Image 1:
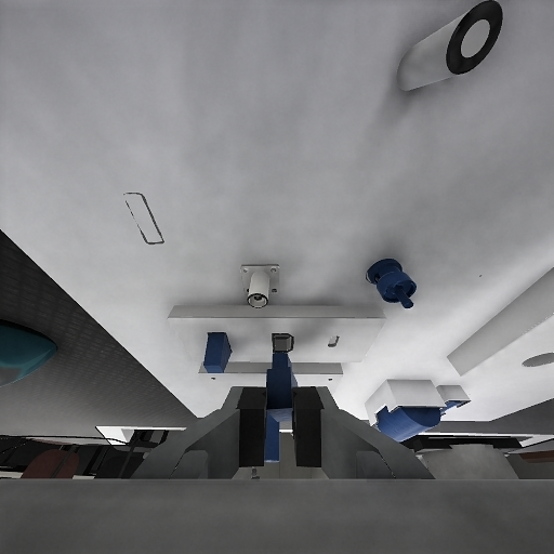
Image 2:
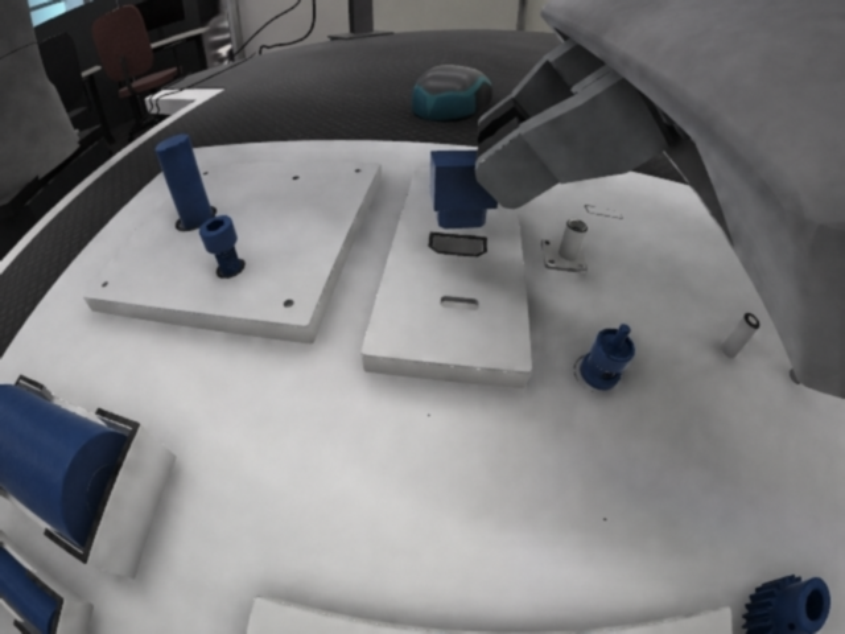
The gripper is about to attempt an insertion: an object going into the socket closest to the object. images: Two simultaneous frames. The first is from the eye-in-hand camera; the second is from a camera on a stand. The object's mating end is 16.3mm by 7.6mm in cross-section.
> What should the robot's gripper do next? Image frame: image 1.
Roll the object 14 degrees clockwise, as seen from its back end. Then slide it straight in.
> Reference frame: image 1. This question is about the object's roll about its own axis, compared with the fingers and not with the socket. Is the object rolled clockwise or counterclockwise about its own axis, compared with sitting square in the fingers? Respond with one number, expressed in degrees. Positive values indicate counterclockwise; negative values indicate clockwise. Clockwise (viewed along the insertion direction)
14
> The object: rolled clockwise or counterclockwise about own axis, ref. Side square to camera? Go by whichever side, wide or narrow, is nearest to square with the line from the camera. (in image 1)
Counterclockwise
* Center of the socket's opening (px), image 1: (283, 343)
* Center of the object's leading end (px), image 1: (282, 359)
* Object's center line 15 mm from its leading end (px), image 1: (283, 390)
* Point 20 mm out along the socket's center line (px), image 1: (283, 380)
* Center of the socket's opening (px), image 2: (458, 244)
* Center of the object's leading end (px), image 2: (461, 222)
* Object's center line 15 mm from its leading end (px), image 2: (463, 184)
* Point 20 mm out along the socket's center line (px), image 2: (462, 196)
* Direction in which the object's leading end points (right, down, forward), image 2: [0.00, 0.66, 0.75]
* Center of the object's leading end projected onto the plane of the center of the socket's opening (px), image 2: (459, 244)
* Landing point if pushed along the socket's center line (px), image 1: (282, 343)
